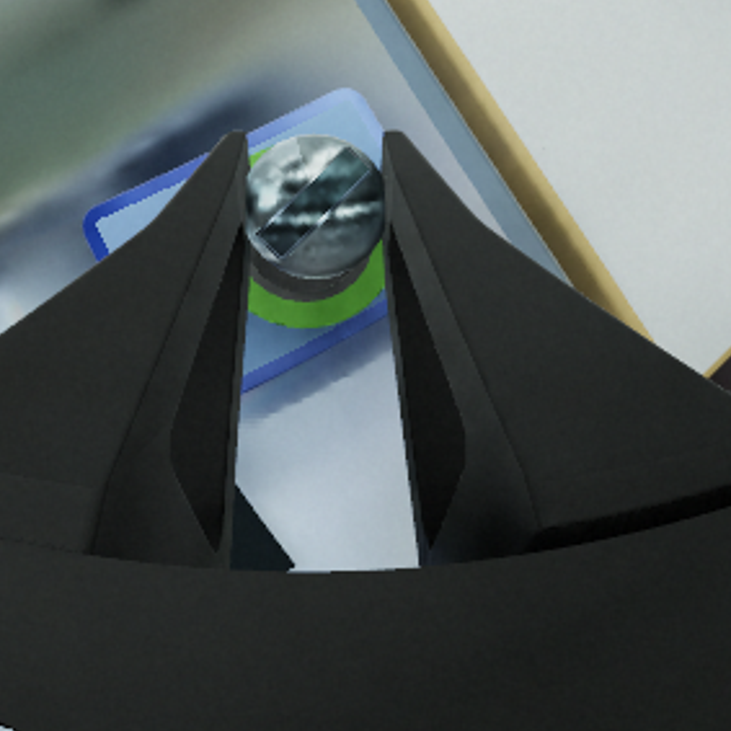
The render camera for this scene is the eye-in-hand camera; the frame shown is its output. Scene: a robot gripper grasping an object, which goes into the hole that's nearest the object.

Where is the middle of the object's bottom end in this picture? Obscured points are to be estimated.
[315, 211]
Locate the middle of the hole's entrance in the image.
[304, 233]
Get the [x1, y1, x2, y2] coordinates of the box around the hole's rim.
[243, 174, 365, 293]
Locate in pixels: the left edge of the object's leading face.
[245, 209]
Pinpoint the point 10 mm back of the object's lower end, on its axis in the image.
[315, 204]
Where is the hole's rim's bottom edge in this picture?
[303, 293]
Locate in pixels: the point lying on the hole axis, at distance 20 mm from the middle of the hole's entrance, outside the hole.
[313, 222]
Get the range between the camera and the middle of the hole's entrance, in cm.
14.5 cm
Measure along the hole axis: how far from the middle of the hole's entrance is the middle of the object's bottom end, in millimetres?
Hard to tell when looking along the axis: probably 13 to 29 mm. A look from the side would help.
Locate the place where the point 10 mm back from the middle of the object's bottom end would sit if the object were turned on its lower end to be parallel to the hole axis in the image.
[320, 203]
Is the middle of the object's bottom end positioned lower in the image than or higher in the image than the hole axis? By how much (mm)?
2 mm higher
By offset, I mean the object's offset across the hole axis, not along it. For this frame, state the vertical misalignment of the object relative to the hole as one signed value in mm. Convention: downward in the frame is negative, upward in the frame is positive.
+2 mm
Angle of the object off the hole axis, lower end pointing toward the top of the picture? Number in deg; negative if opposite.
0.7
